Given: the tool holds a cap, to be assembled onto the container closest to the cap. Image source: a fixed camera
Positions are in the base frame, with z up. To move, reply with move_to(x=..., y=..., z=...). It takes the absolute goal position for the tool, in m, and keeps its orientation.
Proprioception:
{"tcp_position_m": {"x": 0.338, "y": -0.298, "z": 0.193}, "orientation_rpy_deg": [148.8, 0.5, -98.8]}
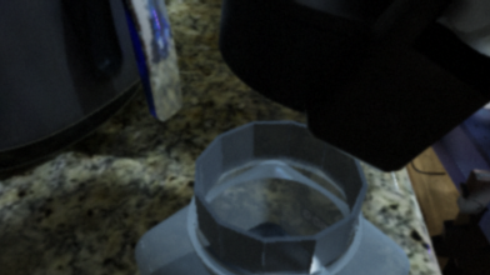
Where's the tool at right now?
{"x": 0.338, "y": -0.298, "z": 0.193}

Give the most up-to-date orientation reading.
[148.8, 0.5, -98.8]
